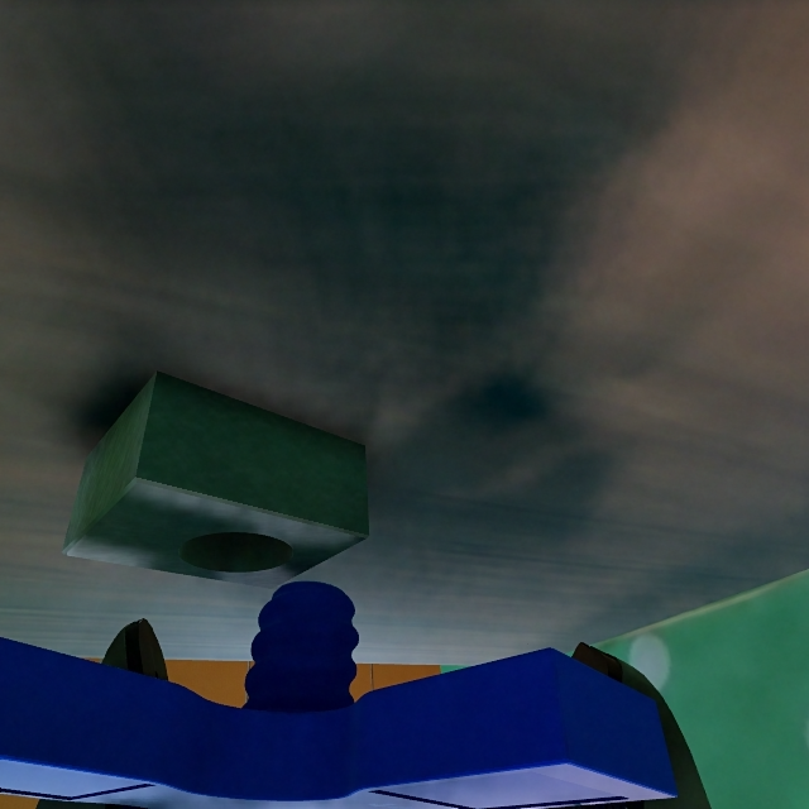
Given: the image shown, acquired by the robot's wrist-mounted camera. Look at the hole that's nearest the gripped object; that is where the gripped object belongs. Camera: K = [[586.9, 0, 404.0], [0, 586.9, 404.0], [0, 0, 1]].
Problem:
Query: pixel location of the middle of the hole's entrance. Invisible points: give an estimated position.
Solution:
(237, 553)

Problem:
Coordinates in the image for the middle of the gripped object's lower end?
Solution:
(313, 595)

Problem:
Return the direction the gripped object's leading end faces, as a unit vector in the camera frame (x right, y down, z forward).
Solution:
[0.02, -0.76, 0.65]

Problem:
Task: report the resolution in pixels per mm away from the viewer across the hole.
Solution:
1.8

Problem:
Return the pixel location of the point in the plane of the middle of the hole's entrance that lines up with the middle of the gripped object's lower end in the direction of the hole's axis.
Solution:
(313, 572)

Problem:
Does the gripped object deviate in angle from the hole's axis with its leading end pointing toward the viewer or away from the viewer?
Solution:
Away

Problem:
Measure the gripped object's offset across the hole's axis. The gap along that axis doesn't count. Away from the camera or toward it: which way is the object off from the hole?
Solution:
away

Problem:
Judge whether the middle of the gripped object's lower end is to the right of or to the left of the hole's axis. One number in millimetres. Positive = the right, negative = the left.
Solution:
16

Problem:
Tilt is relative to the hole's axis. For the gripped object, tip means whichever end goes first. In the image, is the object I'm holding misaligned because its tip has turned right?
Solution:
Yes

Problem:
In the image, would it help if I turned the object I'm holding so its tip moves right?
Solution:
No
